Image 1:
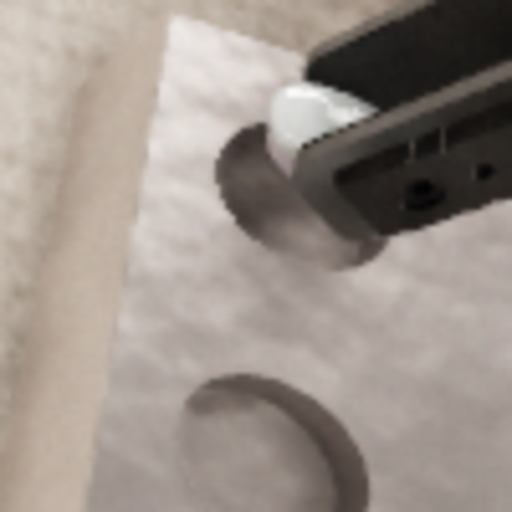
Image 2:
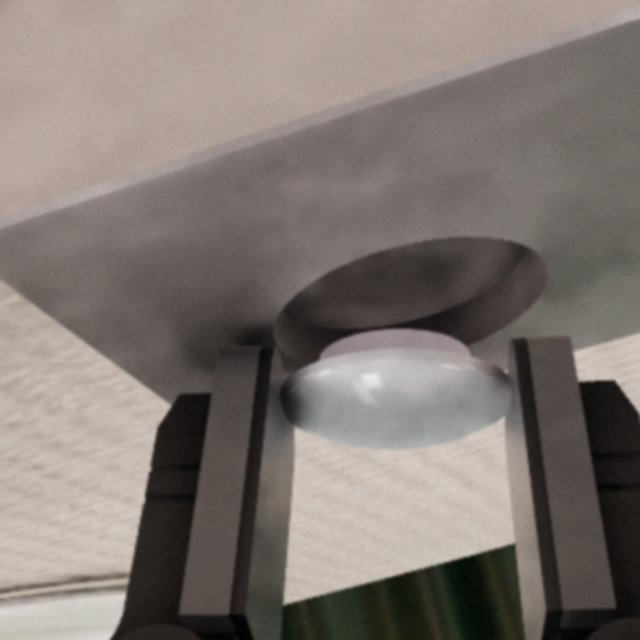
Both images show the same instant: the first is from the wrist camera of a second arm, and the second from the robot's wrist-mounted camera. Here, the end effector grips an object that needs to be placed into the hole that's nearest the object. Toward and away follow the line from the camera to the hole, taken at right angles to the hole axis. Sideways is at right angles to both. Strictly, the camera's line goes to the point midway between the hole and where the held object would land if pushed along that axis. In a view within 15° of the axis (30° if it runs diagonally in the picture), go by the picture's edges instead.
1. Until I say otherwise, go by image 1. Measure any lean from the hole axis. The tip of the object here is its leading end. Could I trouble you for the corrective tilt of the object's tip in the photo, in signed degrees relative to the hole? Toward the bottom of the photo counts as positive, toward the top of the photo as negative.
-4°
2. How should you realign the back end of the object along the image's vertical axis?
Tilt it down
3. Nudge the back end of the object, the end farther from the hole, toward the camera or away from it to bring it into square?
Toward the camera
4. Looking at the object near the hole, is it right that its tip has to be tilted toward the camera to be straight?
No
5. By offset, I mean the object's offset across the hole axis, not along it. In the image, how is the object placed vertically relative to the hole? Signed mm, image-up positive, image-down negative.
+5 mm
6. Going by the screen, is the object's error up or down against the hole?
The error is up on the screen.
